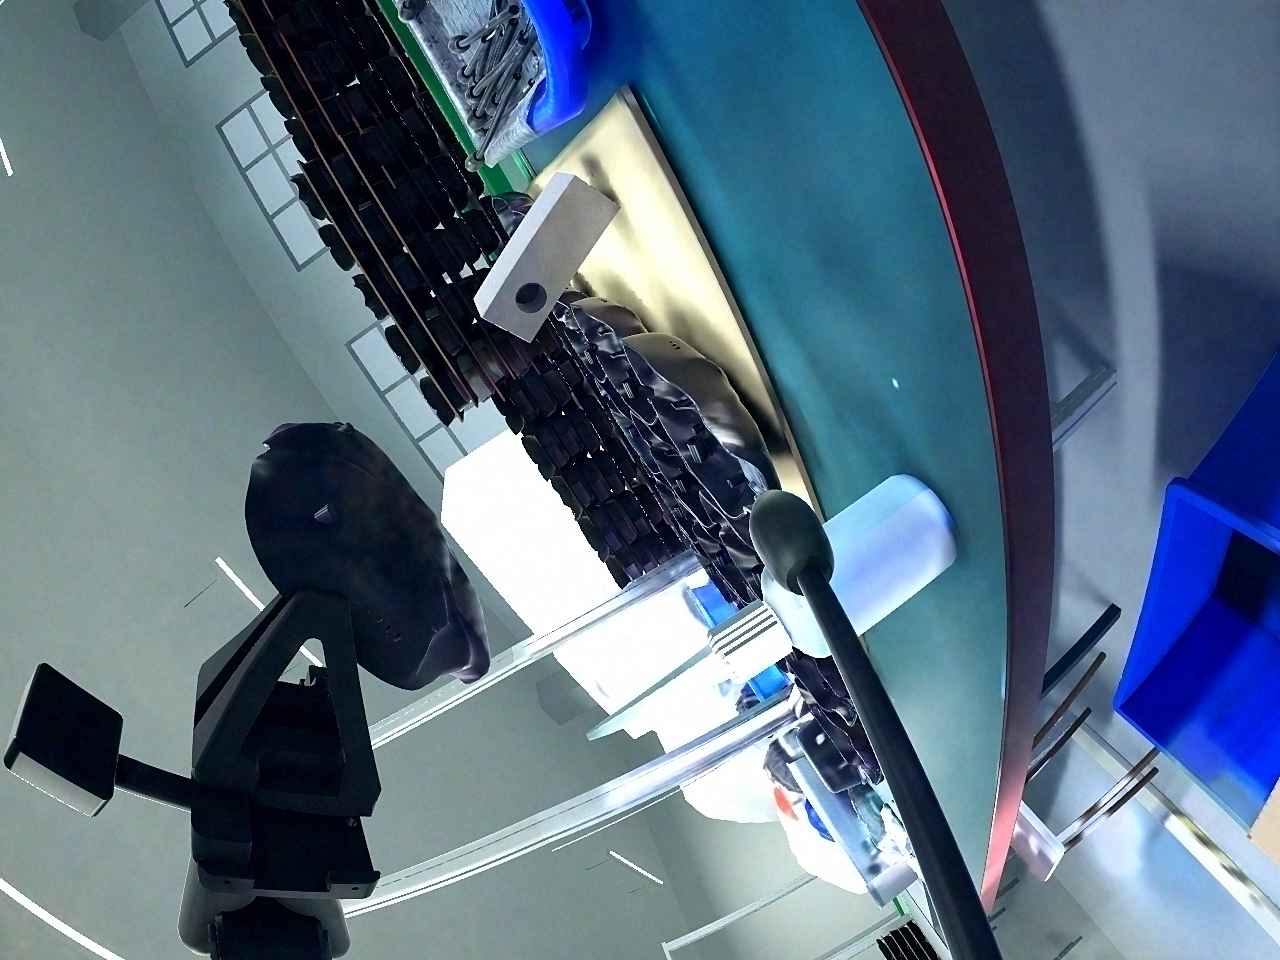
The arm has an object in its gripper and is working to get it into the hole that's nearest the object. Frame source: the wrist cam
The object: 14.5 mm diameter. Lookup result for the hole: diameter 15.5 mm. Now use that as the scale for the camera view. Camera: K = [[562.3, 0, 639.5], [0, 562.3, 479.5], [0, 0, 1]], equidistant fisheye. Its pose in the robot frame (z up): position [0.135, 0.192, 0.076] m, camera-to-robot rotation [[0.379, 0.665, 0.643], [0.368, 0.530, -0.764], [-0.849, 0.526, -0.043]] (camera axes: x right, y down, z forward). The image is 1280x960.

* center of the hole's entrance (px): [531, 298]
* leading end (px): [772, 507]
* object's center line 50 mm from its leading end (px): [845, 660]
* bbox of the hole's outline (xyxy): [515, 282, 546, 313]
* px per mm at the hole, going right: 2.0
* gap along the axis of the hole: 182 mm
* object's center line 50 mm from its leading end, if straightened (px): [917, 668]
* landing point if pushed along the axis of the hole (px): [563, 295]

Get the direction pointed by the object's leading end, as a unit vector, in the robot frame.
[0.29, -0.93, -0.24]

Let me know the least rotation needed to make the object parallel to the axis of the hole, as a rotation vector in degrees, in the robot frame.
[-14, 0, -17]

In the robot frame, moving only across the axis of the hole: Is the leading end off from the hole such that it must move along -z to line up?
no

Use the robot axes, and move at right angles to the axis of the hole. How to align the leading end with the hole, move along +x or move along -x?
-x

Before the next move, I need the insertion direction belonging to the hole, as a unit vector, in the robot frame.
[0.00, -1.00, 0.00]

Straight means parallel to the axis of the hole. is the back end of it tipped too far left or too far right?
left

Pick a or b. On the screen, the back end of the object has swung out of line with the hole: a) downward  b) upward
b
